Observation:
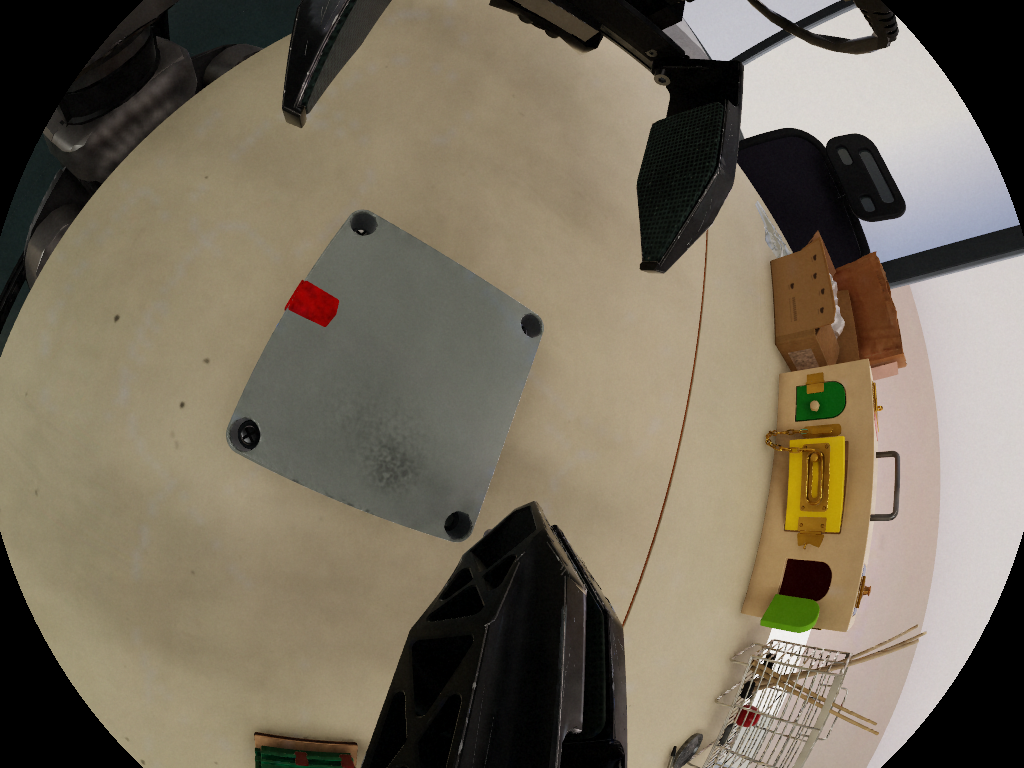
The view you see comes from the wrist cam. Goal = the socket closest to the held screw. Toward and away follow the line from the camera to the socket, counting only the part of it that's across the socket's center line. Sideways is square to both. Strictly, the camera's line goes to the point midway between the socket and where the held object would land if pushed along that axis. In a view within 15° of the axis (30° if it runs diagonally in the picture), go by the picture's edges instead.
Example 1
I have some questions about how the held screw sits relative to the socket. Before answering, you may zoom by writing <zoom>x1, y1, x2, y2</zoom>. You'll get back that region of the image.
<zoom>420, 480, 520, 580</zoom>
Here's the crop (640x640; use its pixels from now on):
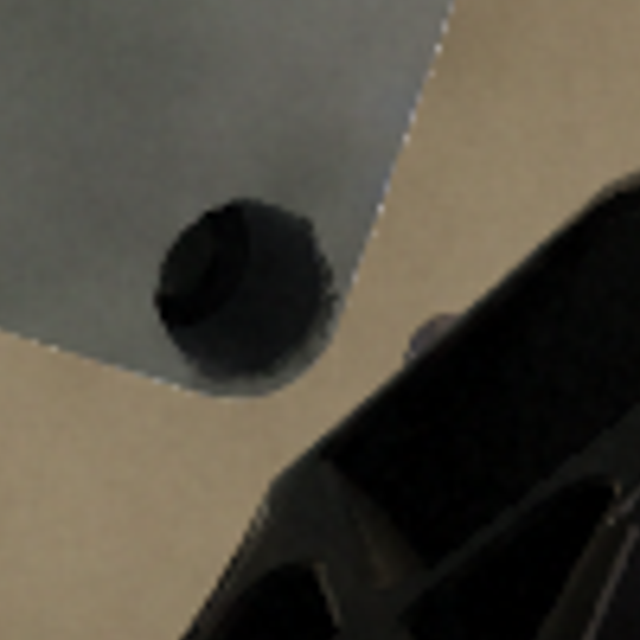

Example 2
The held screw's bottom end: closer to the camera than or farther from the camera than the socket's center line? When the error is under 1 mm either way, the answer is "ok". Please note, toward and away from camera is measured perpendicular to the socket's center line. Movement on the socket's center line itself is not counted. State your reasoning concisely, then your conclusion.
Leading end at (439, 356), socket at (246, 290)
Gap along the axis ≈ 9.2 mm
Pushed straight in, it lands at (348, 310)
Its miss has a component of 99.0 px farther from the camera
Scale that way ≈ 19.75 px/mm
Offset = 99.0 / 19.75 = 5.0 mm
So: farther
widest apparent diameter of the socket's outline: 179 px
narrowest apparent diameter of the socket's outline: 163 px
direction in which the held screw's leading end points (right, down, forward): [-0.56, 0.18, 0.81]
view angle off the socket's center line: 26°
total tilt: 5°
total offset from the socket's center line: 5.2 mm
